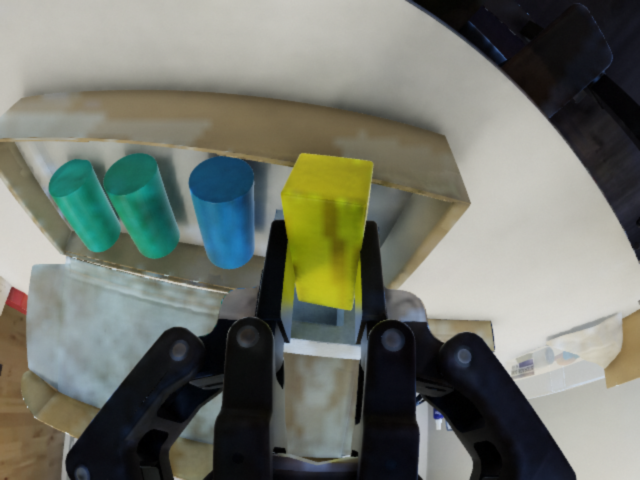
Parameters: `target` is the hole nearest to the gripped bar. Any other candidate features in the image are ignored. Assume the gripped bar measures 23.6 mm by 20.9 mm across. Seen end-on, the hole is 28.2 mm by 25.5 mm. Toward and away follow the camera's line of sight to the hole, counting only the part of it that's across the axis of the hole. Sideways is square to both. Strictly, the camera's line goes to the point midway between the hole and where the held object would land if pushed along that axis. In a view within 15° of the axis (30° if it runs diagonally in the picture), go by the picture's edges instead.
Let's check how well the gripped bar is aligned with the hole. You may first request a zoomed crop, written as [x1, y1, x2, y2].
[230, 110, 480, 360]
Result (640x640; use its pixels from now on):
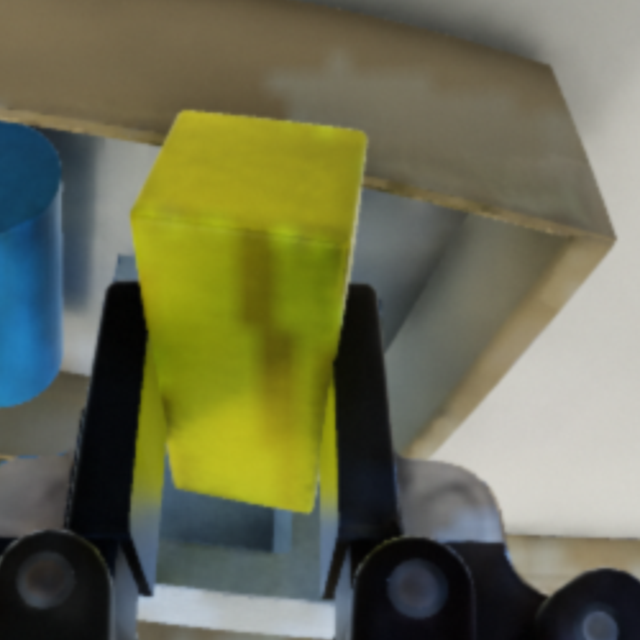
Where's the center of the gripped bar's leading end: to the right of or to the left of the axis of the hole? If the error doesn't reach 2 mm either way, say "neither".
right
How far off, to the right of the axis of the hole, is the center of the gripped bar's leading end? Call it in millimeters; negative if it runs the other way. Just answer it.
3.2
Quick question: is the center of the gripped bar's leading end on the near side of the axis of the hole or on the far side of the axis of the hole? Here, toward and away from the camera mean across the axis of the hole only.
far side
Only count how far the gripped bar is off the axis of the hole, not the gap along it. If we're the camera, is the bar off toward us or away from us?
away from us
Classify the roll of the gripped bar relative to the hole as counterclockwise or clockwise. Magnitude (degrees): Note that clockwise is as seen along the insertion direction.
9° clockwise
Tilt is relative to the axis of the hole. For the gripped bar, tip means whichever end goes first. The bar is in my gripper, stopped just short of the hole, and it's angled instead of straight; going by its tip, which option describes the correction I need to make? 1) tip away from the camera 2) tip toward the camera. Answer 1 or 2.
1
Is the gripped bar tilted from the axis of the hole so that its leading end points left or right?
right
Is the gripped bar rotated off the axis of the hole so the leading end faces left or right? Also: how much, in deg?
13° right
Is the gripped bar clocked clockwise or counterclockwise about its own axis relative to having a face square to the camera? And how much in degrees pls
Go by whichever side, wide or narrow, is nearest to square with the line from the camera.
11° clockwise
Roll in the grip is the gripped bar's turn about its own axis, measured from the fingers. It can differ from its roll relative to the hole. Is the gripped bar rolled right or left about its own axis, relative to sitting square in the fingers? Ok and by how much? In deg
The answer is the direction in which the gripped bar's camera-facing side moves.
11° left
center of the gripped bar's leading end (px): [254, 451]
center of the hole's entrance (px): [220, 481]
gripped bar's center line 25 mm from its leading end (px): [255, 361]
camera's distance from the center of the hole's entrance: 14.2 cm
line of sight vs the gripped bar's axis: 31°
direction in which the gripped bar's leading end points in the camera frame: [0.02, 0.64, 0.76]
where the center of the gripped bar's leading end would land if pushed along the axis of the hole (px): [239, 481]
